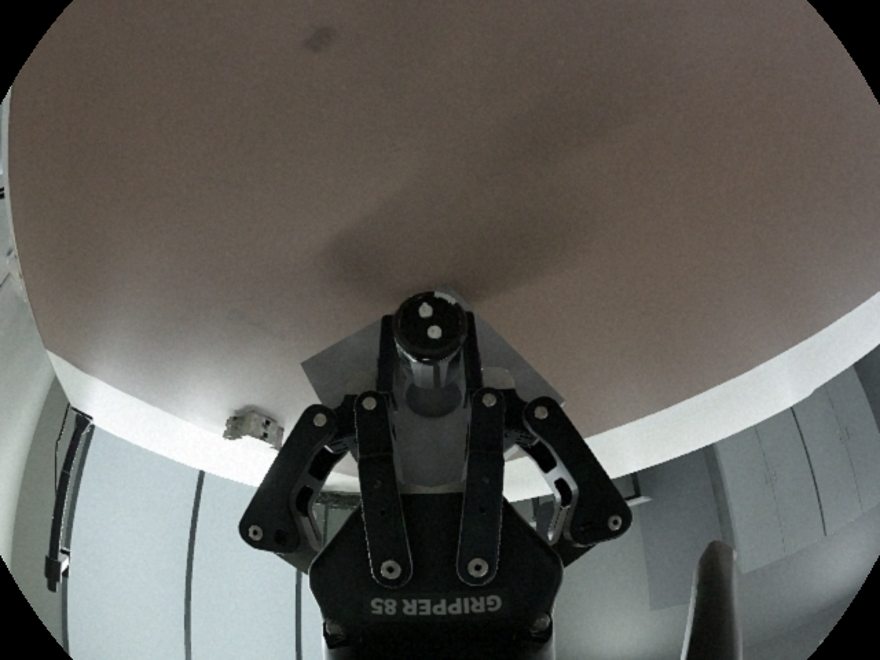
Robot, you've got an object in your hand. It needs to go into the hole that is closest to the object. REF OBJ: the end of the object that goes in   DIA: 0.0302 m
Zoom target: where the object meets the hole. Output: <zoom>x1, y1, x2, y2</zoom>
<zoom>310, 230, 510, 430</zoom>
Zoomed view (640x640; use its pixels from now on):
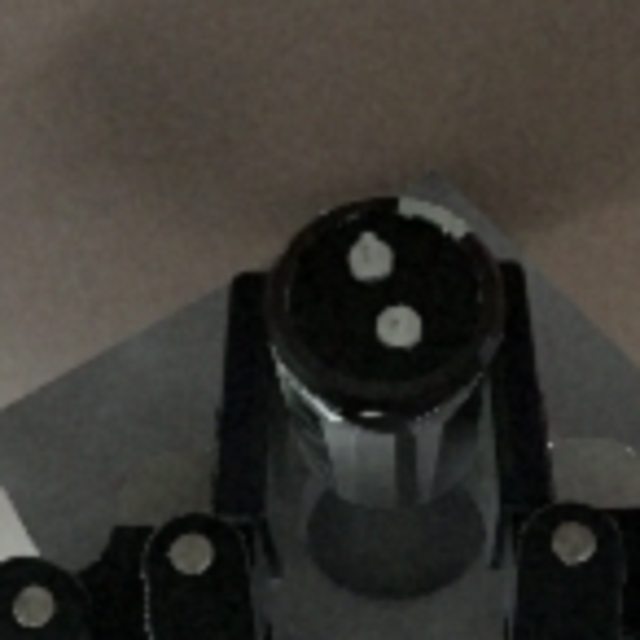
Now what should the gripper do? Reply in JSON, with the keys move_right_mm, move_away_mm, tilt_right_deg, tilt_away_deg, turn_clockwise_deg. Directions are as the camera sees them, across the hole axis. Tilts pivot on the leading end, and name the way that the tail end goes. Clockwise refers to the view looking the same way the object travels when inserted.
{"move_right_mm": 0.1, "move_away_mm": -11.0, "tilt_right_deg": 0, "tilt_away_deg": 11, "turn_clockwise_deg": 0}
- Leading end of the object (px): (389, 419)
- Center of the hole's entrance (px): (394, 512)
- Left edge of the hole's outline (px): (298, 516)
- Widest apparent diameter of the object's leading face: 189 px
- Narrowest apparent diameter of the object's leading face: 175 px
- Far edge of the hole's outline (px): (390, 431)
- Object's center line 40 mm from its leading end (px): (385, 308)
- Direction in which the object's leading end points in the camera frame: [-0.01, 0.44, 0.90]
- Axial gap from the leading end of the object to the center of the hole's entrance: 11 mm
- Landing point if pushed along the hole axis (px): (390, 454)
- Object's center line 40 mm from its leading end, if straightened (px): (382, 258)
